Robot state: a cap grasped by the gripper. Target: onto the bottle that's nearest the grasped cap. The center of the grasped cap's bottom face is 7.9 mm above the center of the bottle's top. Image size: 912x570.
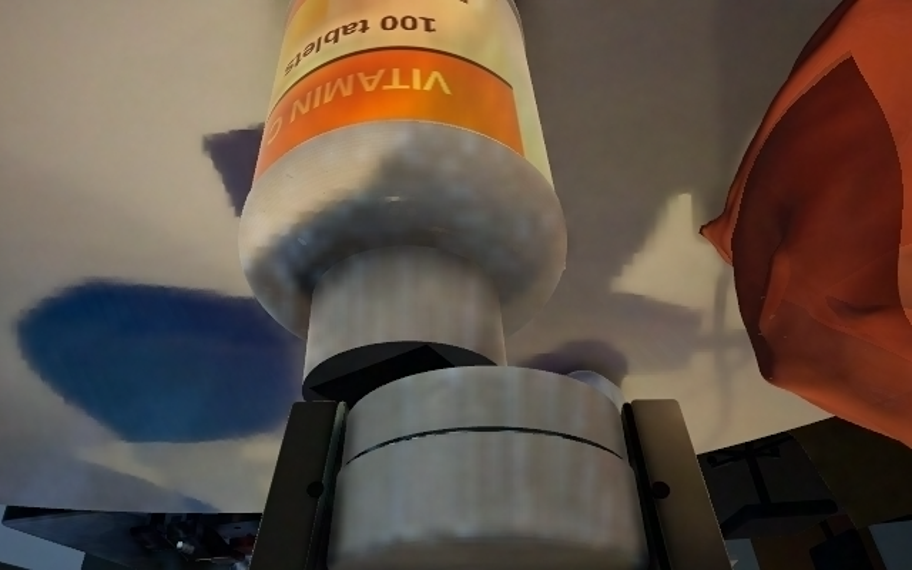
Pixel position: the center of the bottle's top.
(407, 395)
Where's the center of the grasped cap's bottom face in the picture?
(482, 434)
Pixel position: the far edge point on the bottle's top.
(413, 437)
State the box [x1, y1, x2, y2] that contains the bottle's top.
[301, 340, 509, 437]
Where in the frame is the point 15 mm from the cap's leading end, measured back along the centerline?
(485, 546)
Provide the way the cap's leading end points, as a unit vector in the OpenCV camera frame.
[0.00, -0.79, 0.61]
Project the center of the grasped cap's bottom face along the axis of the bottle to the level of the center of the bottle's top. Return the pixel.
(478, 384)
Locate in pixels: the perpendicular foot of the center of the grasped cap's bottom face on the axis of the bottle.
(407, 444)
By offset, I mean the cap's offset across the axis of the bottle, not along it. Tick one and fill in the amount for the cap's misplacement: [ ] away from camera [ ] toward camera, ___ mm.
Toward camera, 2.4 mm
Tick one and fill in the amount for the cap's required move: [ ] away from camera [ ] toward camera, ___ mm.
Away from camera, 2.4 mm
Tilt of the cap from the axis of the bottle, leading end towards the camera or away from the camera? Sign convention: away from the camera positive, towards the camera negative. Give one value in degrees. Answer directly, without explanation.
+1
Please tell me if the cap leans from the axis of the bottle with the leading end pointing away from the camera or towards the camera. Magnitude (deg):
away, 1°
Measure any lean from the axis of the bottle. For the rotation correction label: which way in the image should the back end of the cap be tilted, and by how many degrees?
Right, 3°
